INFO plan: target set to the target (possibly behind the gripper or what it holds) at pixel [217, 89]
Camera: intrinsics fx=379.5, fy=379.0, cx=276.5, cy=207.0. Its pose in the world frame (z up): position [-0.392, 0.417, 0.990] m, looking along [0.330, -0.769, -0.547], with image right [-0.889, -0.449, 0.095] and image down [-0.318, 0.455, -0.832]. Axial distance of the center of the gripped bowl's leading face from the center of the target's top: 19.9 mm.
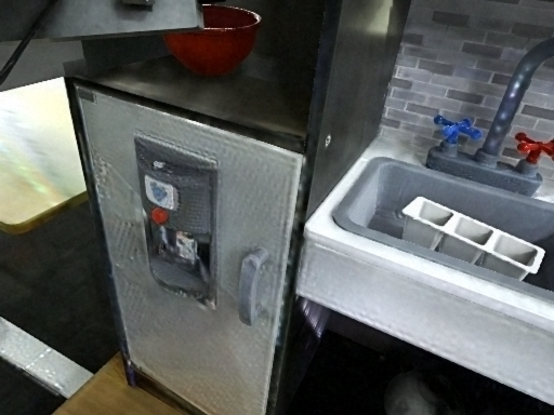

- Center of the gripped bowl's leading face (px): (211, 68)
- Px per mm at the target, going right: 0.9
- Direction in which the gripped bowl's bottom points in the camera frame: [-0.07, 0.78, 0.62]
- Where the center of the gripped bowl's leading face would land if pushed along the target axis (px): (211, 86)
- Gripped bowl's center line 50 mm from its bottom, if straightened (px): (211, 18)
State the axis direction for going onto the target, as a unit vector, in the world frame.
[0.00, 0.00, -1.00]
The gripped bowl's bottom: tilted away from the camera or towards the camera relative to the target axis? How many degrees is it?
Away, 5°
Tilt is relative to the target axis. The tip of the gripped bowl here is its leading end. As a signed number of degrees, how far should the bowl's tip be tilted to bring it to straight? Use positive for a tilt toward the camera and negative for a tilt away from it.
+5°
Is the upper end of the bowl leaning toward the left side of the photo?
Yes
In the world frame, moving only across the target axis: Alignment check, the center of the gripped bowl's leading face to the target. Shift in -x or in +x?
-x
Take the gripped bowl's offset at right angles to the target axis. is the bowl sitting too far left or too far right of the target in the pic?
too far left
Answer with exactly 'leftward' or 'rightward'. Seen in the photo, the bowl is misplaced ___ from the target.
leftward
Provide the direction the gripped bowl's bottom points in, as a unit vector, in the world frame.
[0.02, -0.09, -1.00]
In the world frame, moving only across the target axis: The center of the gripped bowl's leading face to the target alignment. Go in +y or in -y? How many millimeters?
+y, 4.7 mm
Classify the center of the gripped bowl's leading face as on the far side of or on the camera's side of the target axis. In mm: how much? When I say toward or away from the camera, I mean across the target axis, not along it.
Can't tell exactly from this view: somewhere between 6.0 mm to the far side and 23.0 mm to the far side. I'd look again from closer, or from another side.
